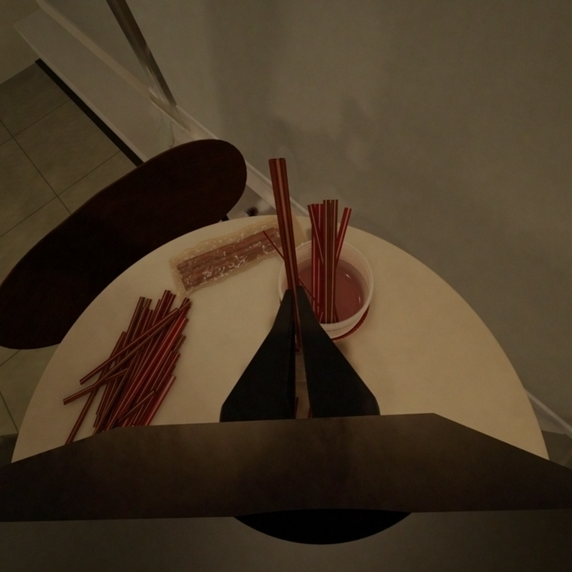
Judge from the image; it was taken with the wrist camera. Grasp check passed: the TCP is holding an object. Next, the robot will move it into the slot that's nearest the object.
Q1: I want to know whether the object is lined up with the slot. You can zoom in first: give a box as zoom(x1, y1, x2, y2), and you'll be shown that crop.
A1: zoom(250, 300, 350, 400)
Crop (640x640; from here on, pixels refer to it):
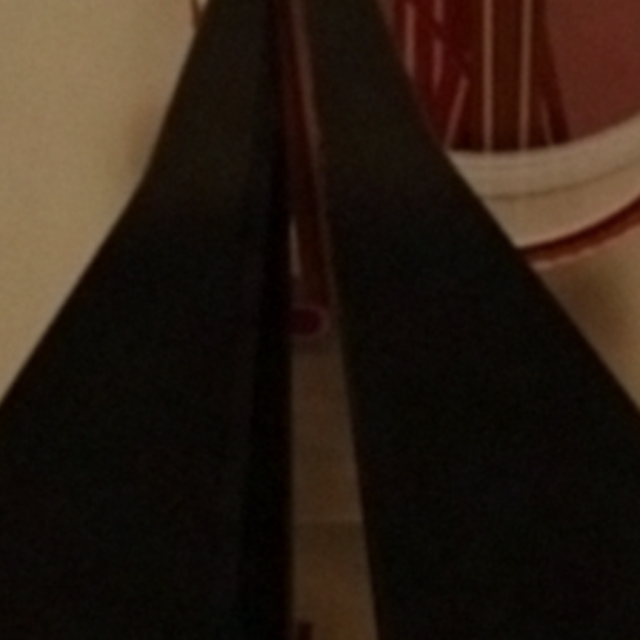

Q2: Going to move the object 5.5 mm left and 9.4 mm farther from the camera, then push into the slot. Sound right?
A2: No. Tilt the object's rear end 4° closer to the camera, pivoting on its leading end. Then make that move, and guide it straight in.
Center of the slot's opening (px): (288, 322)
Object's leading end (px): (332, 298)
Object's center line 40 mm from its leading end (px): (301, 67)
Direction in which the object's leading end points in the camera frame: [0.11, 0.68, 0.72]
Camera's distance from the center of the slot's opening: 22.0 cm
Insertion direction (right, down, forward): [0.13, 0.63, 0.77]
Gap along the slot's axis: 21.9 mm
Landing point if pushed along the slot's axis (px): (349, 384)
